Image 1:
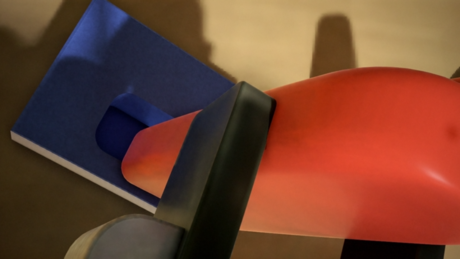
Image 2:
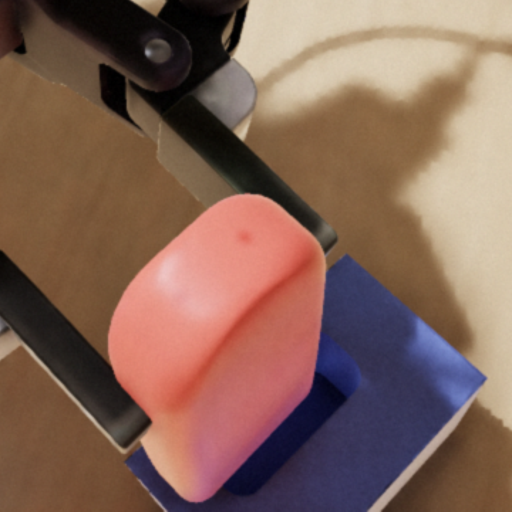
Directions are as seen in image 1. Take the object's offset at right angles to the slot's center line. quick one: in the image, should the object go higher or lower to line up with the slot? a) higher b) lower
a
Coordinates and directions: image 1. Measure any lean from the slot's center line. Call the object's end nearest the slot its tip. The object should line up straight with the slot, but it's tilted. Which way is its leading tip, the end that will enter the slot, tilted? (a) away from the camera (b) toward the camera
b
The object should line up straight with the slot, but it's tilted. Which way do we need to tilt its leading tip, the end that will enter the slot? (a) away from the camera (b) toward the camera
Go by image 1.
a
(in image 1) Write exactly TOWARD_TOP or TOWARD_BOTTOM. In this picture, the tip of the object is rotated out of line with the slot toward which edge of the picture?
TOWARD_BOTTOM
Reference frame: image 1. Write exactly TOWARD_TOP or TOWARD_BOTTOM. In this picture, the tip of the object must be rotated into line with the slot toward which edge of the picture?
TOWARD_TOP
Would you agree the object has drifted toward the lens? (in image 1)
No
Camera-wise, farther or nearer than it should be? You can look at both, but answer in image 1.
Farther
